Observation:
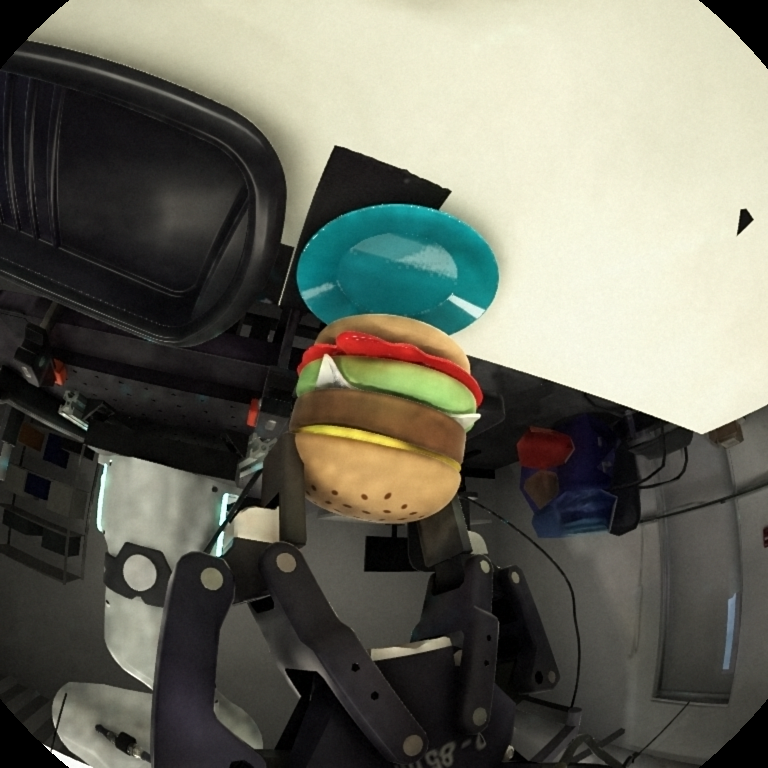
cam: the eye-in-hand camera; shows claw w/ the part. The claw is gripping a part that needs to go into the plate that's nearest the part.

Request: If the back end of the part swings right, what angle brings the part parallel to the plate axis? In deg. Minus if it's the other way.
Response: 9
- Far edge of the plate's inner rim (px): (396,341)
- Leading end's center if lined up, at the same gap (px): (396,355)
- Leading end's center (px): (394,350)
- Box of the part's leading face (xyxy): [326, 310, 464, 379]
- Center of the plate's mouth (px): (398,288)
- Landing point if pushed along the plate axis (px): (396,283)
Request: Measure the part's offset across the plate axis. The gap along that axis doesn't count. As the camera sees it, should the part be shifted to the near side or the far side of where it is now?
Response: the far side
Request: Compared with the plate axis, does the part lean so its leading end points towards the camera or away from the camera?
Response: Towards
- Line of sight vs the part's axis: 64 degrees
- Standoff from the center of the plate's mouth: 38.7 mm
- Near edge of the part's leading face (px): (393,311)
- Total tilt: 10 degrees
